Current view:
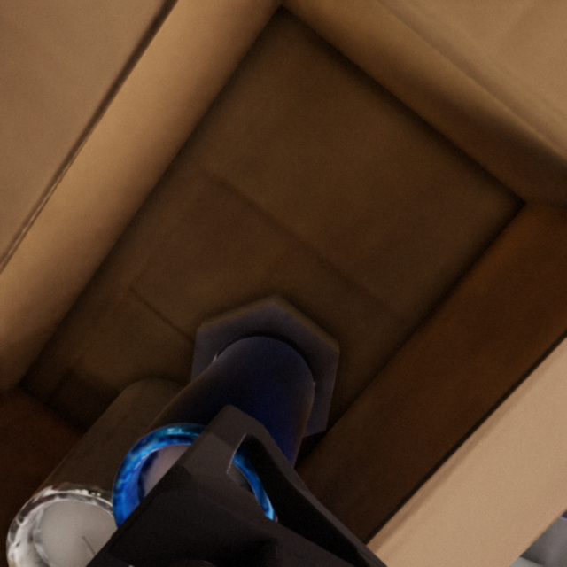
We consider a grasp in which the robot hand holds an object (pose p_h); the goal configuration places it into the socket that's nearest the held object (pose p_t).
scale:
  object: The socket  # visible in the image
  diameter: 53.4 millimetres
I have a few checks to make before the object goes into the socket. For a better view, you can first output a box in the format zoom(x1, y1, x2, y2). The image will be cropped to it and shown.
zoom(160, 290, 350, 480)
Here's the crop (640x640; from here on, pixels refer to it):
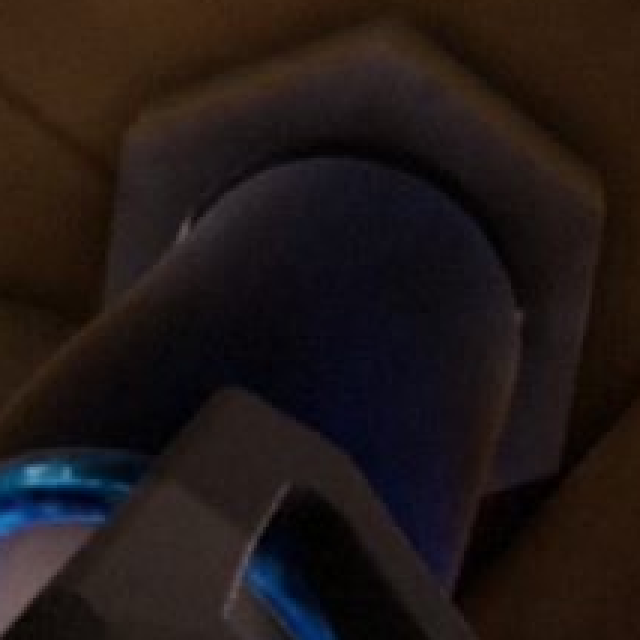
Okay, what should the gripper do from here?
Tilt the object's rear end 6 degrees right, pivoting on its leading end. Shift the object 1 mm left and 1 mm to the far side. Then slide it straight in.
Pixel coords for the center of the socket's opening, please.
(342, 307)
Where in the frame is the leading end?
(345, 324)
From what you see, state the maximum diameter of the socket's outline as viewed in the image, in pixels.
358 px
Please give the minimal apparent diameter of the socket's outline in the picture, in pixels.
331 px
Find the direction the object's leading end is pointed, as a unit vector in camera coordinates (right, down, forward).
[0.16, -0.17, 0.97]
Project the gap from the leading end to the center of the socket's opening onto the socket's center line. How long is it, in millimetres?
8 mm
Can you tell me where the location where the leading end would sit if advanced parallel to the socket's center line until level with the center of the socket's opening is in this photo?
(350, 305)
